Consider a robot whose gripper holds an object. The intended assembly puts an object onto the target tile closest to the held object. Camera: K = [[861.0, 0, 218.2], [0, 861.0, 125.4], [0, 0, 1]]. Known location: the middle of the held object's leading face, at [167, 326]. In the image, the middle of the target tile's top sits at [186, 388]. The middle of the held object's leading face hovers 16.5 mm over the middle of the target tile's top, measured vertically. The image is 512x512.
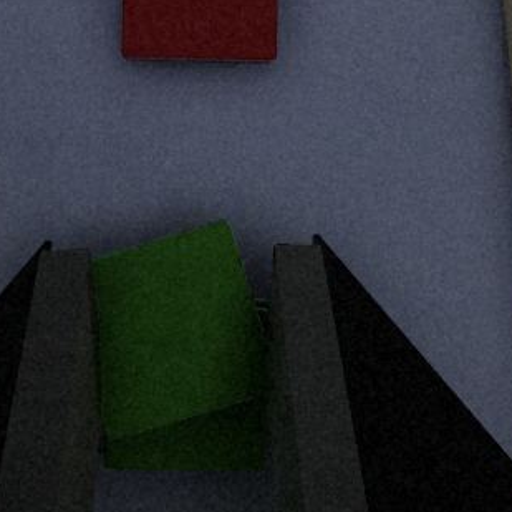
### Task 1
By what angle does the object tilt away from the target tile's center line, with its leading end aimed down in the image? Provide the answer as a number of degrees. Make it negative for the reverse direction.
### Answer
-13
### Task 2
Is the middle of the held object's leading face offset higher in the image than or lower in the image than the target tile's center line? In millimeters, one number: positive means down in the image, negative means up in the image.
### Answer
-12.6
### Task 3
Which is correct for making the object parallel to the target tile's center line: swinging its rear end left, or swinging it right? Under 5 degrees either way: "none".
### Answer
none
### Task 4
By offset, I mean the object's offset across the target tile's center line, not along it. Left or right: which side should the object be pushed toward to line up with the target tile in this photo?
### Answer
right
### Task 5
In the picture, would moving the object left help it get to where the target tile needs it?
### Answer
No
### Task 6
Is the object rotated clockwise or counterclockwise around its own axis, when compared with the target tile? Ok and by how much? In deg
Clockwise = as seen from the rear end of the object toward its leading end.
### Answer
19 degrees counterclockwise
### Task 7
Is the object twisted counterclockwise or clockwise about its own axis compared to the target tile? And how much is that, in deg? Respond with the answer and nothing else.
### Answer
19 degrees counterclockwise
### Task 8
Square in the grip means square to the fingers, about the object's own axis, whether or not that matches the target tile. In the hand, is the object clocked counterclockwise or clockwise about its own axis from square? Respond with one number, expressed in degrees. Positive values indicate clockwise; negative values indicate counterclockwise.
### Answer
-16
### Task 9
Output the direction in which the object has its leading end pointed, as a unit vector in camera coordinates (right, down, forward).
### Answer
[-0.02, -0.15, 0.99]
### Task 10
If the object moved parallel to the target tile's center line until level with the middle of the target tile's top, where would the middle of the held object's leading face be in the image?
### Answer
[168, 309]
